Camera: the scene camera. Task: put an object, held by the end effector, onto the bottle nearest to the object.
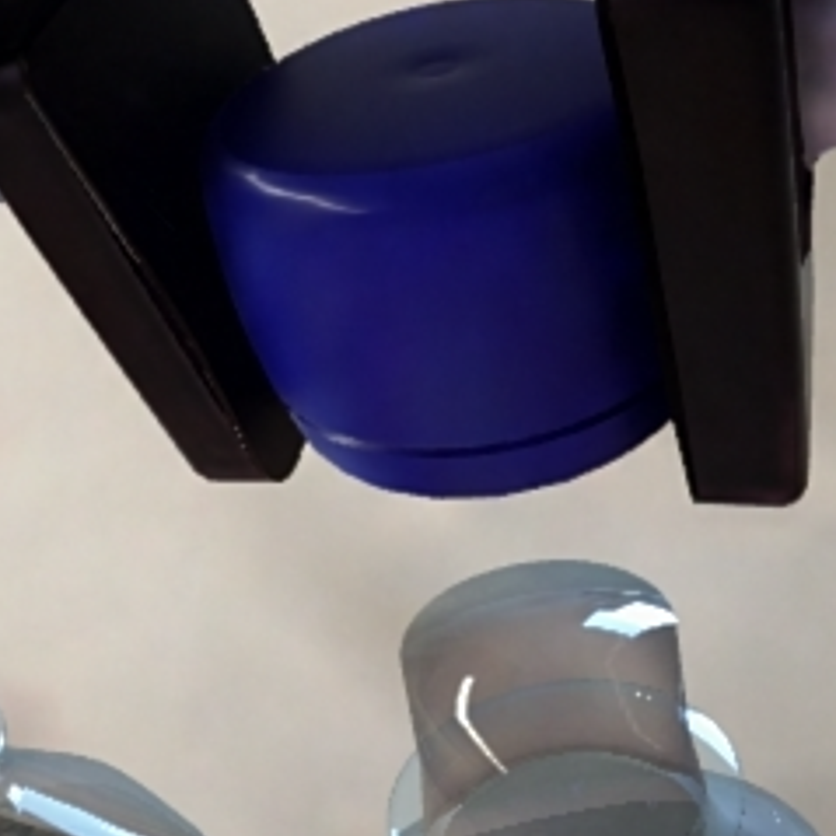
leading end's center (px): (499, 359)
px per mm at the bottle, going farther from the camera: 7.1
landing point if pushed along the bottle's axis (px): (546, 651)
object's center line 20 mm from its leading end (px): (442, 94)

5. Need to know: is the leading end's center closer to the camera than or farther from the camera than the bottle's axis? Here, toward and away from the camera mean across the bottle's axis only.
closer

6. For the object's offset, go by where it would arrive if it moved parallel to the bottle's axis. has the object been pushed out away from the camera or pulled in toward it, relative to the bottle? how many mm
pulled in toward the camera, 2.7 mm
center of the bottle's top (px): (537, 633)

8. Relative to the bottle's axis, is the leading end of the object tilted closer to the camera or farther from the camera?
farther

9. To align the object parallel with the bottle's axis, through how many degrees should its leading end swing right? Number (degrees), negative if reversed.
-2

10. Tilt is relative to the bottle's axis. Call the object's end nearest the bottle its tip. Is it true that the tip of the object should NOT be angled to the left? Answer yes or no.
no
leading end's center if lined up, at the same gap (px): (490, 347)
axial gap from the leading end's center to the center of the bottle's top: 25.0 mm
